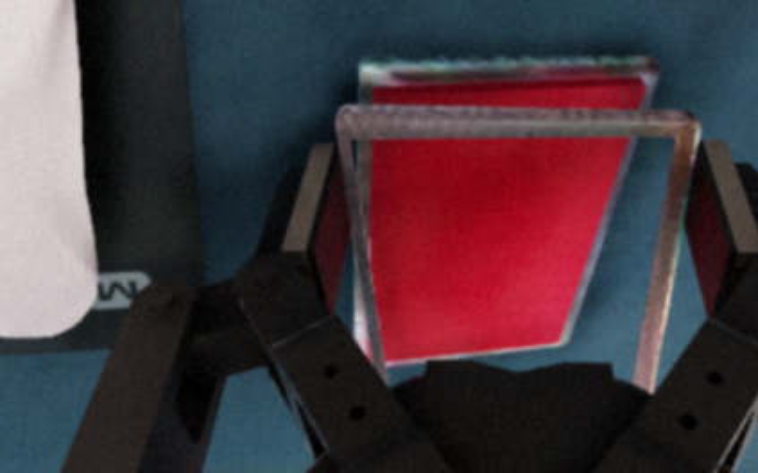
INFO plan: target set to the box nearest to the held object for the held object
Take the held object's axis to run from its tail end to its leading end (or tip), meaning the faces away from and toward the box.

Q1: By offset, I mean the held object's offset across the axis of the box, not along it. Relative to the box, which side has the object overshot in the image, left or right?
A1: Right

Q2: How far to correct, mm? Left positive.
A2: 2 mm

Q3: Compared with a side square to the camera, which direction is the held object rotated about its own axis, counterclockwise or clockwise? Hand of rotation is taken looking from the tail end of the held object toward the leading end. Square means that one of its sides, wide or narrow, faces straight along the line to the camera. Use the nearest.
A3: clockwise

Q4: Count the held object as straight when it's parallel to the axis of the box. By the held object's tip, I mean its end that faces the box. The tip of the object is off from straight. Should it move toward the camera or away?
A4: toward

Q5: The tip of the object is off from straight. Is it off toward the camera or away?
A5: away

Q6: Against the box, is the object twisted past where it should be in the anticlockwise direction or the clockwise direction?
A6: anticlockwise

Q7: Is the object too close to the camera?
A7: Yes.
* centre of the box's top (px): (486, 244)
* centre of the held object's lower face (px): (513, 308)
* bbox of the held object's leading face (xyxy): [336, 101, 705, 451]
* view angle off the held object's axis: 46°
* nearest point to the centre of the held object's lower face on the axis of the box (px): (510, 316)
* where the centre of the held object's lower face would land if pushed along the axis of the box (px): (489, 235)
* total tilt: 16°
